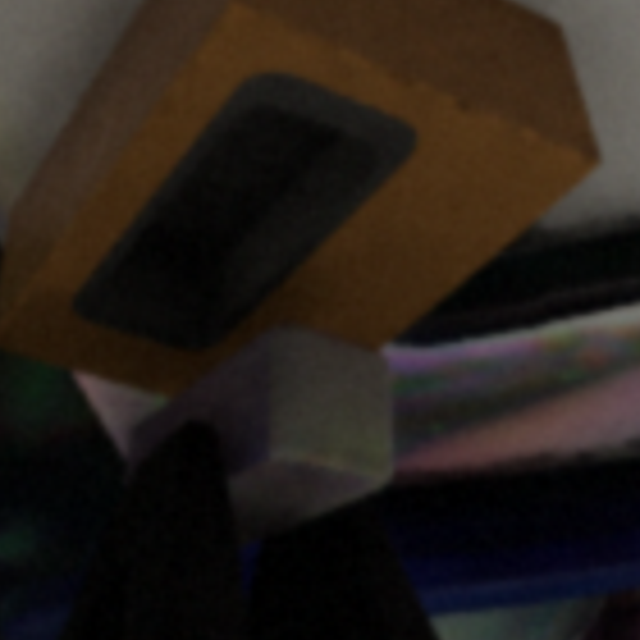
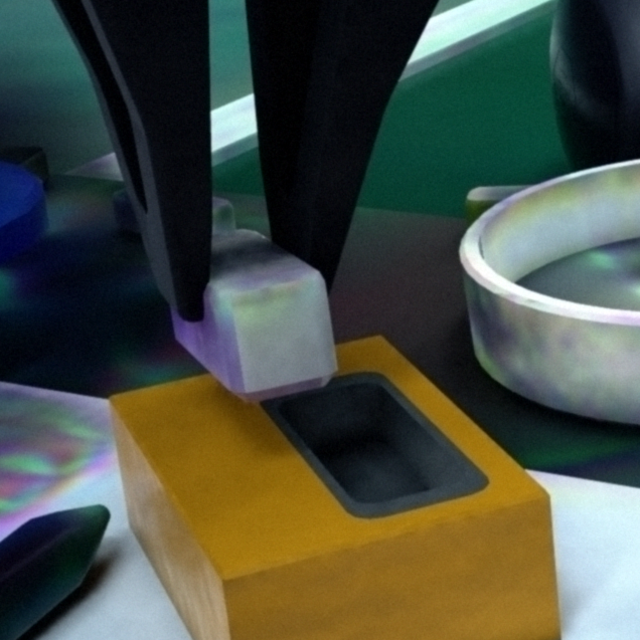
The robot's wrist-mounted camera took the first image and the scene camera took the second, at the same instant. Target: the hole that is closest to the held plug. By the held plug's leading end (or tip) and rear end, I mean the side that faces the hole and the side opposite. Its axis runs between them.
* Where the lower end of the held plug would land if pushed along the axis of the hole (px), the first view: [249, 325]
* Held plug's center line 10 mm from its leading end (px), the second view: [244, 297]
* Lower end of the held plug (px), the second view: [255, 365]

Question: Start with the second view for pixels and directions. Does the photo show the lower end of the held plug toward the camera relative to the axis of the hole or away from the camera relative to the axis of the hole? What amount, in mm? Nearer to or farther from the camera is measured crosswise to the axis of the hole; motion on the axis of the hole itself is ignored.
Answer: 11 mm away
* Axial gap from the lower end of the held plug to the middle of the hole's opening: 8 mm
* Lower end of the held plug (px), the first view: [249, 386]

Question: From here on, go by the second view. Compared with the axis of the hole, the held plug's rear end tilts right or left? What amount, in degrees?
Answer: 1.3 degrees left

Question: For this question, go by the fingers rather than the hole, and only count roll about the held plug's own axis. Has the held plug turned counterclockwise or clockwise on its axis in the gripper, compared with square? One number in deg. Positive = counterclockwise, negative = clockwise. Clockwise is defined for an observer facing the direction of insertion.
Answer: -0.6

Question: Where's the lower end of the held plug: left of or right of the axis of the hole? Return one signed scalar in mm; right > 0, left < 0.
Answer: -14

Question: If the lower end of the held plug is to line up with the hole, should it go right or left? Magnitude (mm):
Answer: 14 mm right

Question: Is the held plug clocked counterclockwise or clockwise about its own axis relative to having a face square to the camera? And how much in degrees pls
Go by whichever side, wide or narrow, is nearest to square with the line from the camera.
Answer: 12.7 degrees counterclockwise
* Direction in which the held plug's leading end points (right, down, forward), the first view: [0.02, -0.74, 0.67]
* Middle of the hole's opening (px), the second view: [367, 439]
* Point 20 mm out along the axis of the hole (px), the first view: [225, 401]
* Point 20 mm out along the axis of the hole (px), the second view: [352, 303]

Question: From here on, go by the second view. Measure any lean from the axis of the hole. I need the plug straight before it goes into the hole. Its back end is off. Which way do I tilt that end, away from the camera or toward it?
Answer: Toward the camera.

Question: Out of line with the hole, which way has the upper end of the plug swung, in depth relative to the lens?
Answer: Away from the lens
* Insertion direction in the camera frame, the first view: [-0.04, -0.68, 0.74]
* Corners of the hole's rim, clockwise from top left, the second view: [271, 403], [375, 379], [474, 478], [358, 508]
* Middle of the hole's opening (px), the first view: [227, 234]
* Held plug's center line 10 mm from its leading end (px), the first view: [245, 467]
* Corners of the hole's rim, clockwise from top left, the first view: [251, 96], [394, 152], [209, 338], [87, 300]

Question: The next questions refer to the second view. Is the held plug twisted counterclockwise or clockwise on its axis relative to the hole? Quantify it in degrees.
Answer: 0.2 degrees clockwise
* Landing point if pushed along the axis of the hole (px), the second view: [262, 419]
